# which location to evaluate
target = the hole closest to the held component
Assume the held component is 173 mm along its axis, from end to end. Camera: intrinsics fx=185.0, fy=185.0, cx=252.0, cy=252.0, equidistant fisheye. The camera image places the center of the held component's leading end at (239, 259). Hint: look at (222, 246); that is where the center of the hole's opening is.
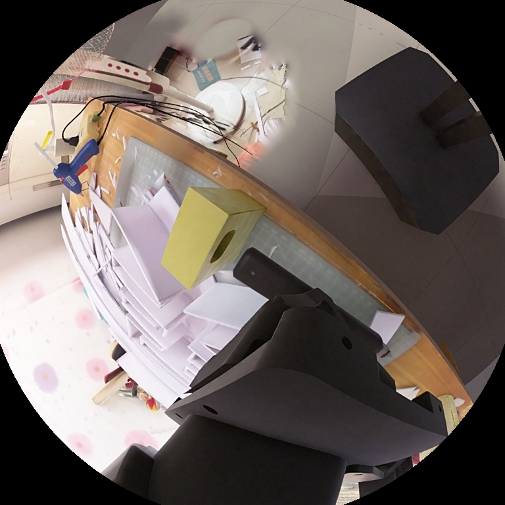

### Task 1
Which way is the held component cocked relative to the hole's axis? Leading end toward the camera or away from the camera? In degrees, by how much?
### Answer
8° toward
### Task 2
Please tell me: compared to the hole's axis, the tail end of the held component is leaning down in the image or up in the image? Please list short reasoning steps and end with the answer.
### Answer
Leading end at (239, 259)
50 mm back along its center line: (300, 299)
If it were straight, that would be at (299, 305)
The difference has a component of 5.5 px up in the image
At about 1.48 px/mm, that's 5.5 / 1.48 = 3.7 mm
Its tail end leans asin(3.7 / 50) = 4° that way, so its leading end points down in the image
=> up
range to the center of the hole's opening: 12.1 cm
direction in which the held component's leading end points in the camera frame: [-0.83, -0.56, 0.00]
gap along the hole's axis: 13.2 mm
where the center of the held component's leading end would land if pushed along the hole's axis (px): (224, 247)
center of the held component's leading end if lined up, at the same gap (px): (238, 259)
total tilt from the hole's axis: 9°
